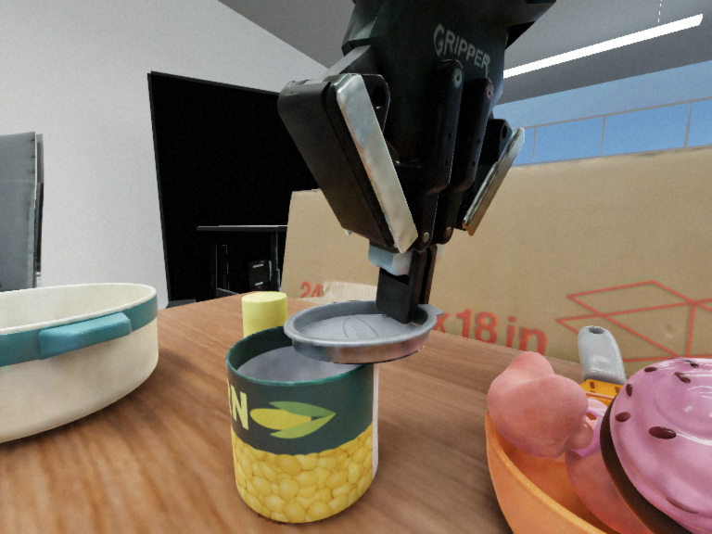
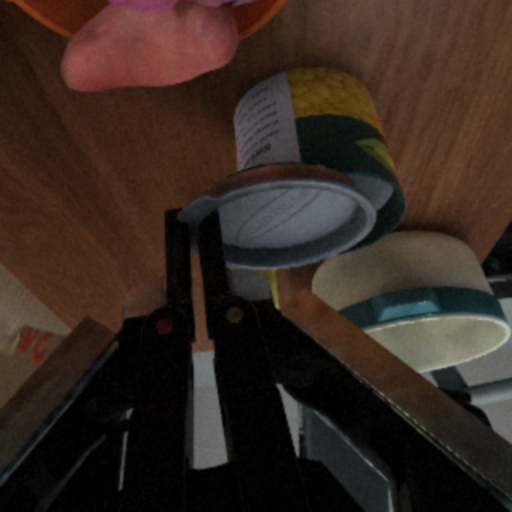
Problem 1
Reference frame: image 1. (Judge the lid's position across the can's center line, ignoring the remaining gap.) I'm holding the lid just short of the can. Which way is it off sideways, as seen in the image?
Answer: Right.
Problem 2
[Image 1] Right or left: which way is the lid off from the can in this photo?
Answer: It's off to the right.
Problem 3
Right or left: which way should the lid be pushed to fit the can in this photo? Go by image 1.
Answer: It should be pushed to the left.
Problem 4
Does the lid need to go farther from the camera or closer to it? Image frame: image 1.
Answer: Closer to the camera, by 1.2 mm.
